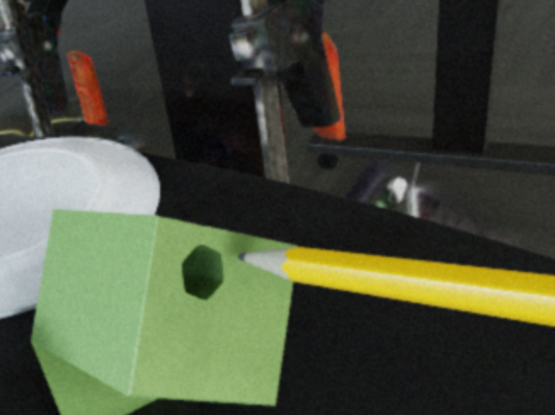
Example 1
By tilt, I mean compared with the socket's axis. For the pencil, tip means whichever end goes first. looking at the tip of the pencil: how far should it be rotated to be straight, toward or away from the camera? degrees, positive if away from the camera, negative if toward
+5°
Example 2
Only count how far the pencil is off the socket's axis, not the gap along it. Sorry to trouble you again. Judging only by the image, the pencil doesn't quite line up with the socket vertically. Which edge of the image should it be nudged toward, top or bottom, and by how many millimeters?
Bottom, 5.3 mm
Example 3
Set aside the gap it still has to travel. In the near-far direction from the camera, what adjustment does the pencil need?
Move it nearer the camera.
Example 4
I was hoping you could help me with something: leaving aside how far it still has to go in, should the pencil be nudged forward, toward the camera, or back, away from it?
forward
